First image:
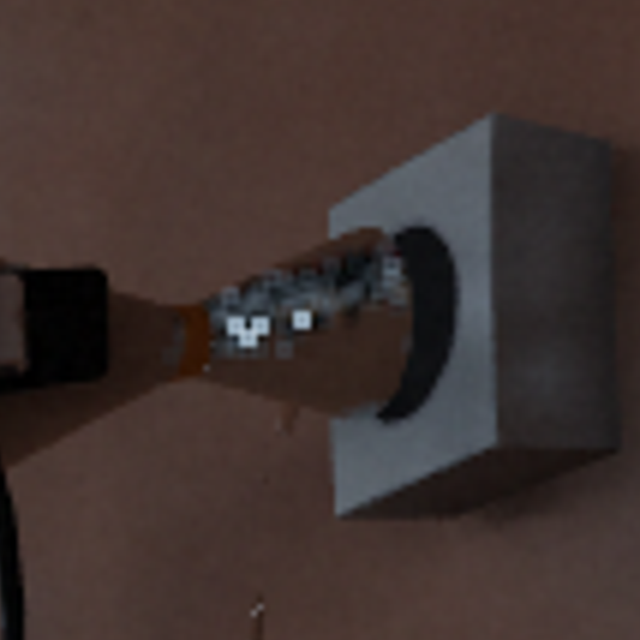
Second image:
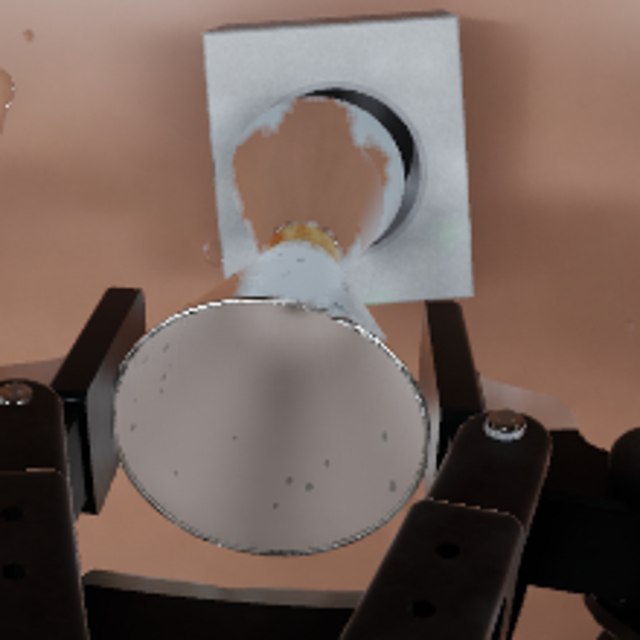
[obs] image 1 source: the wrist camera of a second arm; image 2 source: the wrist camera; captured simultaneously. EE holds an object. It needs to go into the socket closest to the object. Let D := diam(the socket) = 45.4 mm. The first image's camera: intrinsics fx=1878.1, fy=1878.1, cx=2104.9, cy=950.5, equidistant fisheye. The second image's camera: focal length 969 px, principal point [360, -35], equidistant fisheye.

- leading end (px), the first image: [360, 324]
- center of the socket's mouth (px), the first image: [401, 323]
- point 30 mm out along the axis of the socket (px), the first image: [307, 314]
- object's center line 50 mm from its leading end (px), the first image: [194, 341]
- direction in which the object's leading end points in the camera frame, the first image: [0.03, -0.30, 0.95]
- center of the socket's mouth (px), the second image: [335, 172]
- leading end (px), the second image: [317, 180]
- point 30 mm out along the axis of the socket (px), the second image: [331, 198]
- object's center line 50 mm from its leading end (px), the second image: [301, 259]
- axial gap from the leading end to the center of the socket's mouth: 10.0 mm
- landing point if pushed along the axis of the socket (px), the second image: [318, 172]
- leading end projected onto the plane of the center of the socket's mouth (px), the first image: [391, 327]
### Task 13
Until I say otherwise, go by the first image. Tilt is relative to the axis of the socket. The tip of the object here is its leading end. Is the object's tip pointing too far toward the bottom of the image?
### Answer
No
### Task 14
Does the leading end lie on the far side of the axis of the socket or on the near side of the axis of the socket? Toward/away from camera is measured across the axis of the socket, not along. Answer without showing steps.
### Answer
far side
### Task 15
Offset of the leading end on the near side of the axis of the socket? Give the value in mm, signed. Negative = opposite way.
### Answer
-4.2
